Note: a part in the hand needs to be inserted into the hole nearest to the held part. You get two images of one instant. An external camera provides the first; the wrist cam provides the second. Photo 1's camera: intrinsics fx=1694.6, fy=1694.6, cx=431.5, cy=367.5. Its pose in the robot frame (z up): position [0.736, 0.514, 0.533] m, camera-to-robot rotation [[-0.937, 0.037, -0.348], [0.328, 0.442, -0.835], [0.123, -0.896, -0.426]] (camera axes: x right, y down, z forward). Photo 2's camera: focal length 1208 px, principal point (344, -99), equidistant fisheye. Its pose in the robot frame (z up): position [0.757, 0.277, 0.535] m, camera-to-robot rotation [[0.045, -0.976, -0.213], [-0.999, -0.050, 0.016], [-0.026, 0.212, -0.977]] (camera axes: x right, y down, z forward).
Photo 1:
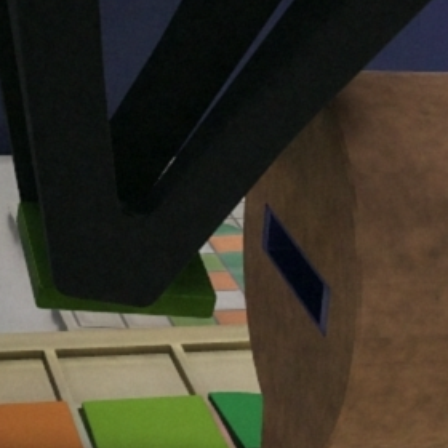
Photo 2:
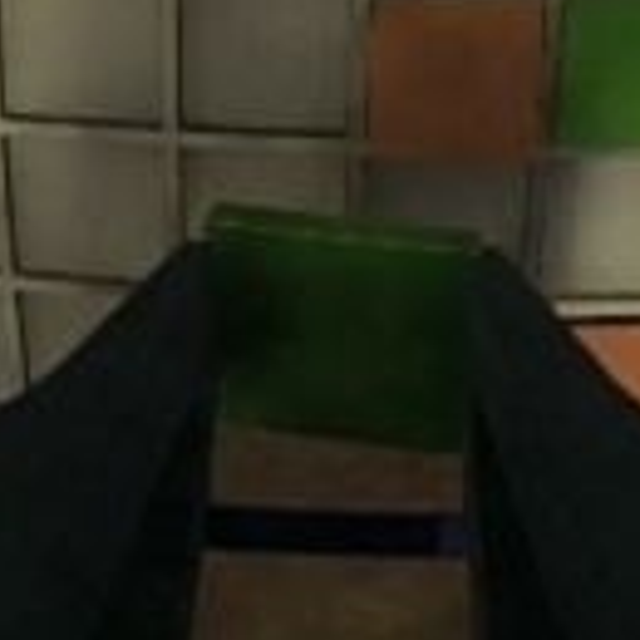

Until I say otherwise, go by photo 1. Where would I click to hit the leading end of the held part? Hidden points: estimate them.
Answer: (198, 264)
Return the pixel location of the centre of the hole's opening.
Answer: (294, 266)
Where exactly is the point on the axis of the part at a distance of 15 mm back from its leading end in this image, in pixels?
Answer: (101, 256)
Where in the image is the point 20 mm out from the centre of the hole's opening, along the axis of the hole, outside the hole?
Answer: (167, 270)
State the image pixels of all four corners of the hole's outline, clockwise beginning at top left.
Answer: (270, 212), (323, 284), (319, 325), (267, 250)
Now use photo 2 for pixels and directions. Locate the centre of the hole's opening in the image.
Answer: (310, 532)
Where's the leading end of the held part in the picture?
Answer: (339, 430)
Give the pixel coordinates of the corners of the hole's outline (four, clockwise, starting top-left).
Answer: (183, 505), (442, 516), (444, 554), (175, 543)
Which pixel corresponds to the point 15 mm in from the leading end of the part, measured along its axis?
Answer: (344, 321)
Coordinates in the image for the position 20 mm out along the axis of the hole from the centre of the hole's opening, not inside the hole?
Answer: (312, 389)
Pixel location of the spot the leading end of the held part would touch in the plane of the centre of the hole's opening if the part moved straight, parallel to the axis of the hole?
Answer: (337, 530)
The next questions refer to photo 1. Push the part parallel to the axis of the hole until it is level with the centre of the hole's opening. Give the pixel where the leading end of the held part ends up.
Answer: (288, 262)
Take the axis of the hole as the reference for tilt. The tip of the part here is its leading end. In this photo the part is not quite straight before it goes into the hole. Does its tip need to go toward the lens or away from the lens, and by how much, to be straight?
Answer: Toward the lens, 2°
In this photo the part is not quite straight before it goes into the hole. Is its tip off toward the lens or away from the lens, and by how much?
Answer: Away from the lens, 2°
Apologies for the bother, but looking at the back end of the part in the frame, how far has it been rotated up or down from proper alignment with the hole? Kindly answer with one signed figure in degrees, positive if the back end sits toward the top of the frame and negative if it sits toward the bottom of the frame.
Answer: +6°
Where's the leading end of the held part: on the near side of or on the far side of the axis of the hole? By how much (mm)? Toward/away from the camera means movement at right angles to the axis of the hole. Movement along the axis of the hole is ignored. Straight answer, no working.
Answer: 3 mm to the far side
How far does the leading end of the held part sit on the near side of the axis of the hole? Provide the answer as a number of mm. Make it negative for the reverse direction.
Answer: -3
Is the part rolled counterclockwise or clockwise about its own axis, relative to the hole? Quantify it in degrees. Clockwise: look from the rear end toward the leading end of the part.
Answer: 7° clockwise
